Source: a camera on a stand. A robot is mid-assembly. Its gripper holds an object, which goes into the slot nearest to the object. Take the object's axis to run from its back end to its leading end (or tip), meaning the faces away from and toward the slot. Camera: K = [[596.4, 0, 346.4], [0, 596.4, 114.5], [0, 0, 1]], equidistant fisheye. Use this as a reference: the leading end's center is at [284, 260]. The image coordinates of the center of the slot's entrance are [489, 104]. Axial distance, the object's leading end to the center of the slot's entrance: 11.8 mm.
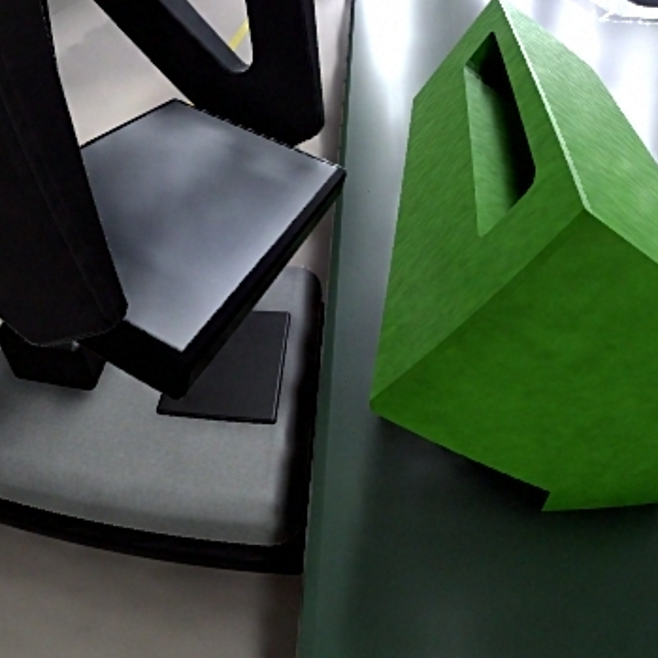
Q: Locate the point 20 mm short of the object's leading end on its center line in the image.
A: [153, 198]
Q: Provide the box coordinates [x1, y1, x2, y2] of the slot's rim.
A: [463, 28, 538, 241]
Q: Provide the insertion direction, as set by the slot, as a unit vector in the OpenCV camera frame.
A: [0.82, 0.56, 0.11]
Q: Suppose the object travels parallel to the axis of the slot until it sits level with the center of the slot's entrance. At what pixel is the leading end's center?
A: [361, 307]
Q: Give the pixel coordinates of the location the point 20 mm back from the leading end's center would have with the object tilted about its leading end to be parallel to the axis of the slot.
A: [151, 172]
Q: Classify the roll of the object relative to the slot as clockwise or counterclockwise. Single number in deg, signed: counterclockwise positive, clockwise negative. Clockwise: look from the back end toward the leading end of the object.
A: 1
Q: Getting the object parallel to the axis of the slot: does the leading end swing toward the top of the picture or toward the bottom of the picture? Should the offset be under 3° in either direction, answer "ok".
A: Down
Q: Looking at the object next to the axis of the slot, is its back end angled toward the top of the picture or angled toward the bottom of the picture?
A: Down
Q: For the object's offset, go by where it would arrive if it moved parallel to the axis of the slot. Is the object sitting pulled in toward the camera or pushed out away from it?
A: Pulled in toward the camera, 3 mm.
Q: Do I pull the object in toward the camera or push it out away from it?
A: Push it out away from the camera, 3 mm.
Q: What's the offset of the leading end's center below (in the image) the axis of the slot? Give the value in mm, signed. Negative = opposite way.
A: 32
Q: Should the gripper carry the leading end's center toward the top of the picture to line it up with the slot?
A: Yes
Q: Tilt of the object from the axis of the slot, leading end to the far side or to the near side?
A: Near side
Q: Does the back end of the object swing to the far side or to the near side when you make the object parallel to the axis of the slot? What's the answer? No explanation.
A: Near side
